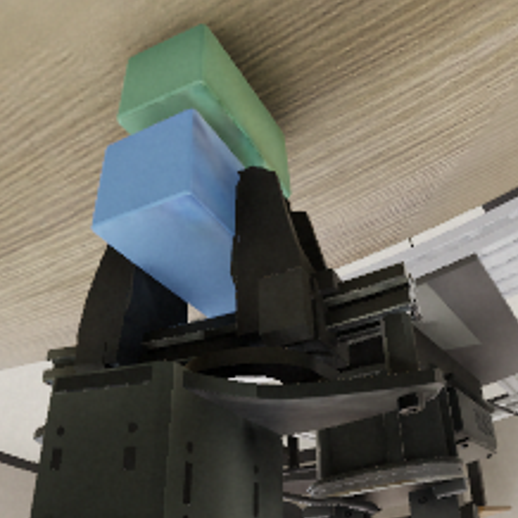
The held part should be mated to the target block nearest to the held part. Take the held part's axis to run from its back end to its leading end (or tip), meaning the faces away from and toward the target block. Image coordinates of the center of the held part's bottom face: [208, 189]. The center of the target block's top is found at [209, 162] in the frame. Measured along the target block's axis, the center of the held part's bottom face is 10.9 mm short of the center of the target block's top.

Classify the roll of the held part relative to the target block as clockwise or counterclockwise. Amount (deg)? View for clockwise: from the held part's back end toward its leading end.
1 degree clockwise

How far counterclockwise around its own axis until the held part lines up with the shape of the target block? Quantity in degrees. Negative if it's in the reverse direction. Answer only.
1

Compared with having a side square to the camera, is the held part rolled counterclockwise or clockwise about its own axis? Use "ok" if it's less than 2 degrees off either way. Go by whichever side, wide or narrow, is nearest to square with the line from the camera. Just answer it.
Counterclockwise

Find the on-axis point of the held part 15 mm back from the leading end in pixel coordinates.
[207, 232]

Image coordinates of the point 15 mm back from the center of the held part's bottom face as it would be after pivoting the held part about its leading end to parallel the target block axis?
[207, 232]

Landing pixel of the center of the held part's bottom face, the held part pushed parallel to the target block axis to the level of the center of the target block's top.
[208, 161]

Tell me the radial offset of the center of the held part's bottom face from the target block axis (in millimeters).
0
